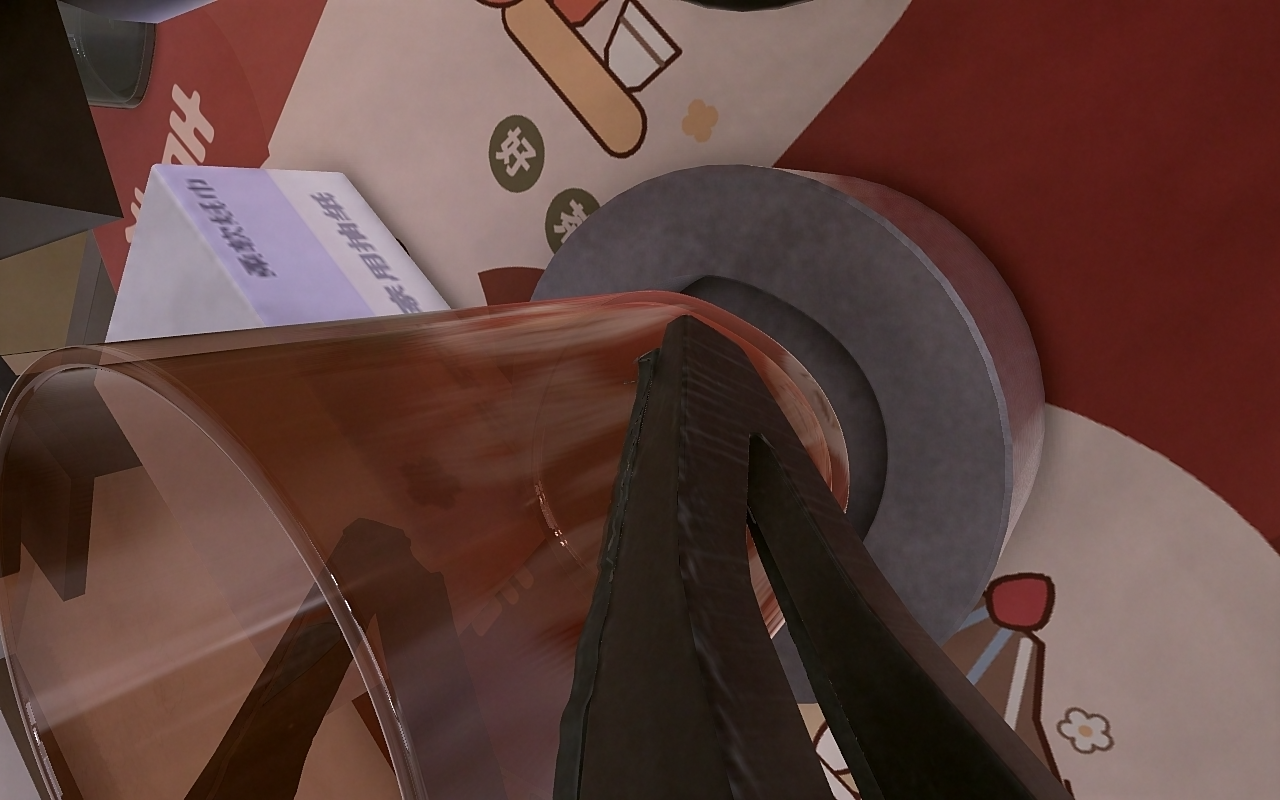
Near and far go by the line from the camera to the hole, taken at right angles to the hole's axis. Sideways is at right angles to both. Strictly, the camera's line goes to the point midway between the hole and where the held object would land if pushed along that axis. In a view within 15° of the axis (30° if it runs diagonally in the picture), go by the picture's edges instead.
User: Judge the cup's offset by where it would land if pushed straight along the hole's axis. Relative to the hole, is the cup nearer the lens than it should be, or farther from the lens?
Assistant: Farther
